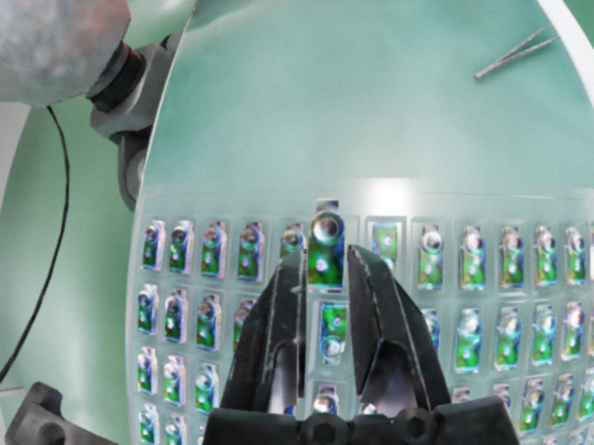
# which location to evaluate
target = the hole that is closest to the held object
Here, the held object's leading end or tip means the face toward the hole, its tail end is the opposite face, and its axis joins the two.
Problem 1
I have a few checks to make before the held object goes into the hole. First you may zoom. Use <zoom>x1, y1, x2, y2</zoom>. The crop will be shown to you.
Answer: <zoom>260, 140, 450, 330</zoom>
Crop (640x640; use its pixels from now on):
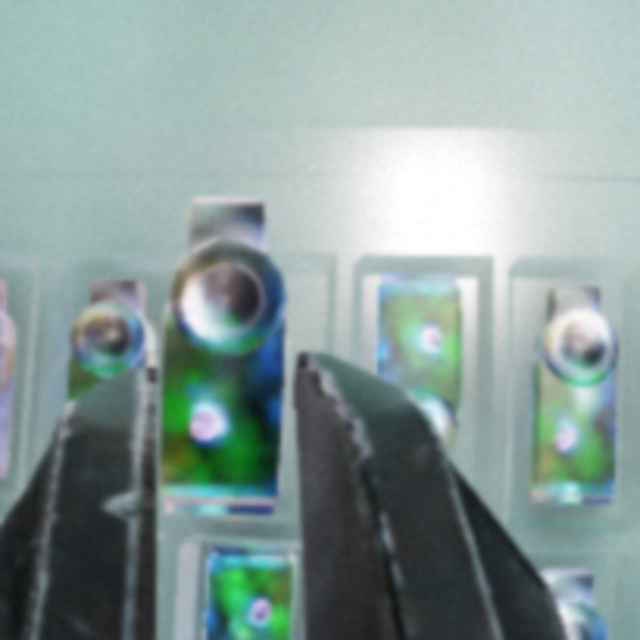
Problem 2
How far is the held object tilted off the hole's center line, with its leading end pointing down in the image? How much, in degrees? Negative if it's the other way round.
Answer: -18
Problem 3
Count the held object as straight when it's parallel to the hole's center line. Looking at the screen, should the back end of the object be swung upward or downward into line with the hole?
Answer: upward
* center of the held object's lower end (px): (221, 348)
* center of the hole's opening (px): (260, 385)
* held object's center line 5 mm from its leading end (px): (224, 356)
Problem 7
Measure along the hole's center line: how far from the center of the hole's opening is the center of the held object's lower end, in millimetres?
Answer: Can't tell exactly when looking along the axis: about 37 to 53 mm. A side view would help.
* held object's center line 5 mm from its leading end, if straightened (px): (214, 341)
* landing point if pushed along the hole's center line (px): (259, 384)
